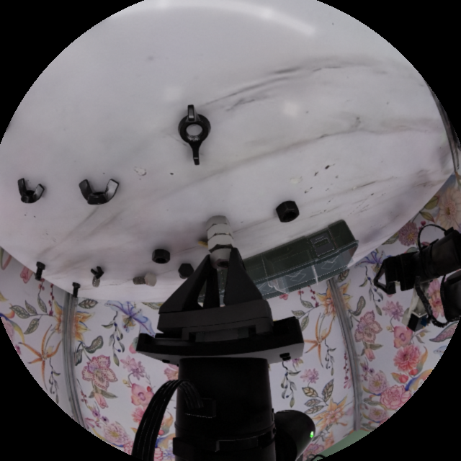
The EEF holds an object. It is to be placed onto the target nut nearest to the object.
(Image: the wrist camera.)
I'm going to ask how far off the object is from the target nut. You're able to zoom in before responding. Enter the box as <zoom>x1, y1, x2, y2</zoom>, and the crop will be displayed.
<zoom>160, 220, 260, 320</zoom>
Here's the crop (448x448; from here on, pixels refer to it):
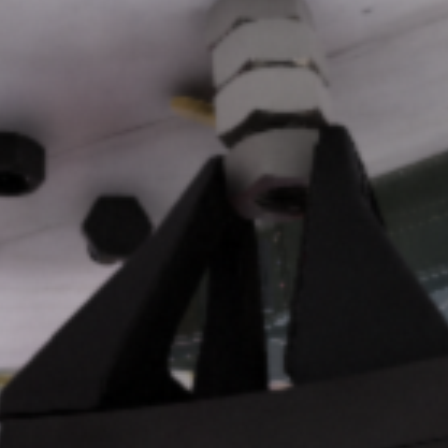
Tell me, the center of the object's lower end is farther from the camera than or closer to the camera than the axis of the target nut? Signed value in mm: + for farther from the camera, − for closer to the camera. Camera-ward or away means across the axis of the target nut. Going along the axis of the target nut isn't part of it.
2.9
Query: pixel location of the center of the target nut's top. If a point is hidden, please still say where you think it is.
(279, 140)
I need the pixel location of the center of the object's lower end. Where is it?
(280, 152)
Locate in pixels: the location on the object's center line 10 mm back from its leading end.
(286, 193)
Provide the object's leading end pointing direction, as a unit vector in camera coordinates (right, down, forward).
[-0.14, -0.82, 0.56]
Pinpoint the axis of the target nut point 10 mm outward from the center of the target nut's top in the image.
(285, 181)
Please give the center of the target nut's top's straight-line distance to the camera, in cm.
16.6 cm
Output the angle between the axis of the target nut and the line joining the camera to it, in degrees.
63.6
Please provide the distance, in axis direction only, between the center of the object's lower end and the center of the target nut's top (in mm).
1.6
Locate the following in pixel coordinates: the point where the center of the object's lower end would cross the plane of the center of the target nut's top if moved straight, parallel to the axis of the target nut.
(279, 145)
